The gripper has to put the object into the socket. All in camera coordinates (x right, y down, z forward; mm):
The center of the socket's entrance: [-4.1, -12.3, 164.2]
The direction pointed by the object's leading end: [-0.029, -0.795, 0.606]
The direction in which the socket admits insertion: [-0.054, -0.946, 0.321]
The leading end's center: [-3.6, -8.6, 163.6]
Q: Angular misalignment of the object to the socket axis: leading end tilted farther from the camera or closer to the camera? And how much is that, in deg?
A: 19° farther

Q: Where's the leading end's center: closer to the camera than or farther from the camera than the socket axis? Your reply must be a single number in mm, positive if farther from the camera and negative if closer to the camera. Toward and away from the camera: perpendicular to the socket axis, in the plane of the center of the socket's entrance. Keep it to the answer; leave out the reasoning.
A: 0.6

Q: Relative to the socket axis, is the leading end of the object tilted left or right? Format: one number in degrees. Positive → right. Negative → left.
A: 1

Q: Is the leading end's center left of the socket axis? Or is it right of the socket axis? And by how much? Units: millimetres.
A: 0.4 mm right
